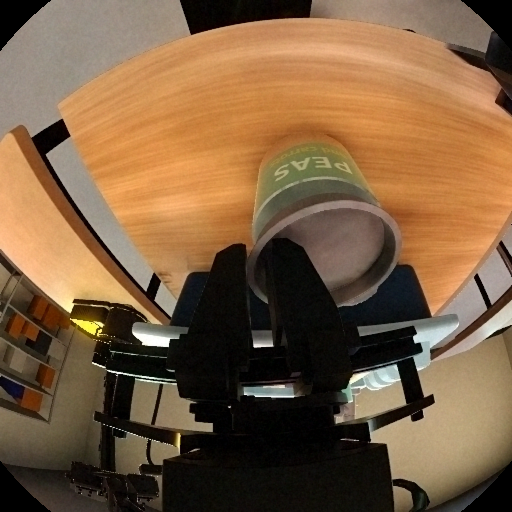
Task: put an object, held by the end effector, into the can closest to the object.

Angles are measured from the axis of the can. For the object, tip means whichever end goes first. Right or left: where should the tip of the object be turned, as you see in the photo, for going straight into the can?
right
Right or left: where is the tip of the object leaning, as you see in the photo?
left
